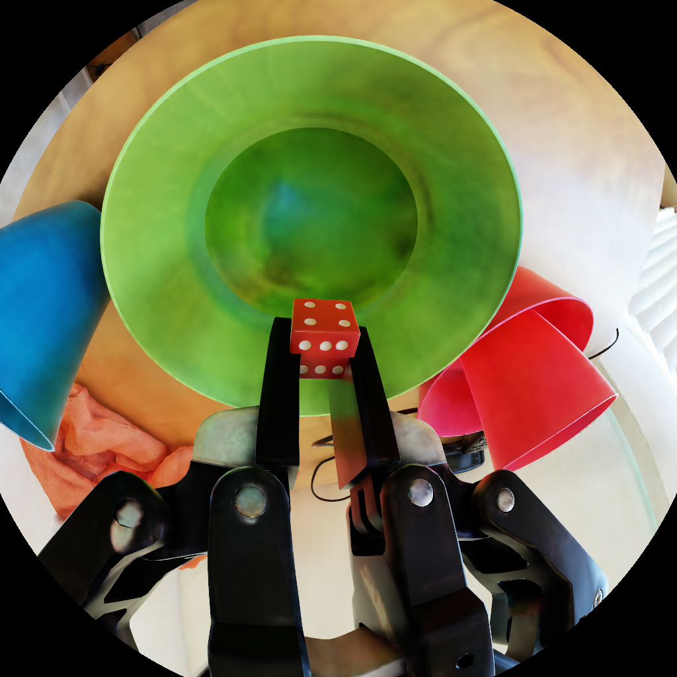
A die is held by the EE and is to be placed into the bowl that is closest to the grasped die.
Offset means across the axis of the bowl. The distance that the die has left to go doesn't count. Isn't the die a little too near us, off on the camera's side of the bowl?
No

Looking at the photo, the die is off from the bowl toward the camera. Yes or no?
No

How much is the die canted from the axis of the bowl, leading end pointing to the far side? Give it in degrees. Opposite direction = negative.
7.5

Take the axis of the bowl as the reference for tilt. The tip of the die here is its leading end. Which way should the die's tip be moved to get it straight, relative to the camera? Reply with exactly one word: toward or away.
toward

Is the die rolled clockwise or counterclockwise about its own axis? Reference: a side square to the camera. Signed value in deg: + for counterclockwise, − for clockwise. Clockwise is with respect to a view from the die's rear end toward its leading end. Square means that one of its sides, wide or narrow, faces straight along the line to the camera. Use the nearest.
-12.5
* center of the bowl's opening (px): [315, 297]
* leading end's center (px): [319, 321]
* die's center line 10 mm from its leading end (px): [322, 345]
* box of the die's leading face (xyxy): [290, 296, 351, 343]
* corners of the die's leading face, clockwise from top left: [292, 296], [351, 300], [342, 343], [290, 342]
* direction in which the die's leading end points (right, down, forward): [-0.14, -0.60, 0.79]
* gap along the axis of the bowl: 1.0 mm
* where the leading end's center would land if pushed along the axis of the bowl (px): [319, 319]
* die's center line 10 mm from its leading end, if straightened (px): [321, 349]
